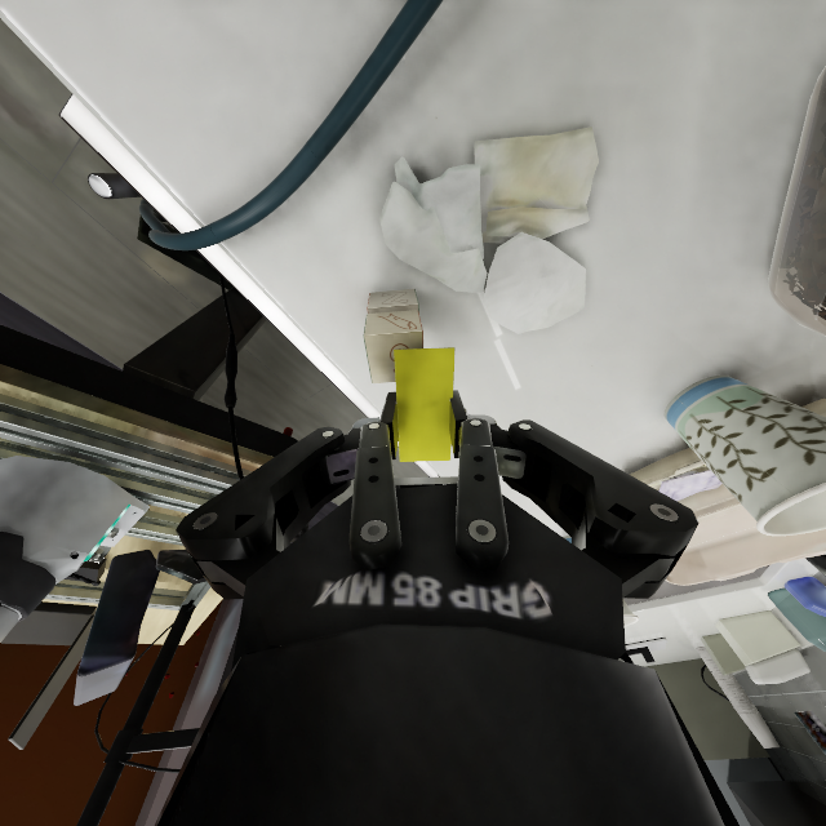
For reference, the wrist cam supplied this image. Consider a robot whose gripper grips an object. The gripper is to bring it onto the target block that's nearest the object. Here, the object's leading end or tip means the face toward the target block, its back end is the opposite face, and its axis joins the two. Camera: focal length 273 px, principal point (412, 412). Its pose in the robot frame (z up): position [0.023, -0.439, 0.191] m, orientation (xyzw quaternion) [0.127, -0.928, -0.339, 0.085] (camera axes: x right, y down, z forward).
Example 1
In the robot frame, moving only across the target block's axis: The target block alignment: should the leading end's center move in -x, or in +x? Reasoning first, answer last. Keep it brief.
Move right ≈ -13.3 mm, along [-0.93, -0.38, 0.00]
Move away from the camera ≈ -20.1 mm, along [-0.38, 0.93, 0.00]
x: -13.3 × -0.93 + -20.1 × -0.38 = 20.0 mm
Answer: +x
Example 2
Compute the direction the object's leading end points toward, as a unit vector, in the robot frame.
[-0.02, -0.13, -0.99]
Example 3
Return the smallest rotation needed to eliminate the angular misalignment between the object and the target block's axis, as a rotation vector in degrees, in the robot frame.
[7, -1, 0]
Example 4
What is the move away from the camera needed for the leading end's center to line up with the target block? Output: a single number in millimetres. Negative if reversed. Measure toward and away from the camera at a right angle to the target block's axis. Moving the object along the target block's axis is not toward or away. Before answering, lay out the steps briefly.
Leading end at (424, 393), target block at (395, 359)
Gap along the axis ≈ 6.9 mm
Pushed straight on, it lands at (422, 386)
Its miss has a component of 30.3 px away from the camera
Scale that way ≈ 1.51 px/mm
Offset = 30.3 / 1.51 = 20.1 mm
Answer: -20.1
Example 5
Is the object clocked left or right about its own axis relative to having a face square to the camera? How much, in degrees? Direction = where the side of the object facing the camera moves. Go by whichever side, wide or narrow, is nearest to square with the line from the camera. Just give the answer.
3 degrees right
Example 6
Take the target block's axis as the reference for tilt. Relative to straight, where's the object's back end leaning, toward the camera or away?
It's leaning away from the camera.
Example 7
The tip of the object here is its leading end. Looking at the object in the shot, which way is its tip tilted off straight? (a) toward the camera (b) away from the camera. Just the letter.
a
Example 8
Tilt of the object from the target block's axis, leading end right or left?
right
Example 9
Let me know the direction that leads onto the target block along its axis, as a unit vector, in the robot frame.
[0.00, 0.00, -1.00]
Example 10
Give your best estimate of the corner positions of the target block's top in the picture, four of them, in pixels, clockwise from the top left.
(362, 335), (423, 330), (425, 379), (371, 384)
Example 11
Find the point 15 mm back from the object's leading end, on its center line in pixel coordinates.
(425, 413)
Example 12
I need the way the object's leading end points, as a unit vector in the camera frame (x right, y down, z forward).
[-0.01, -0.74, 0.68]
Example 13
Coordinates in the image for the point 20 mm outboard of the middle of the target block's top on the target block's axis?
(396, 379)
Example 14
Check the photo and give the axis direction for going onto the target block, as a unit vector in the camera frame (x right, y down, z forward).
[-0.07, -0.65, 0.76]
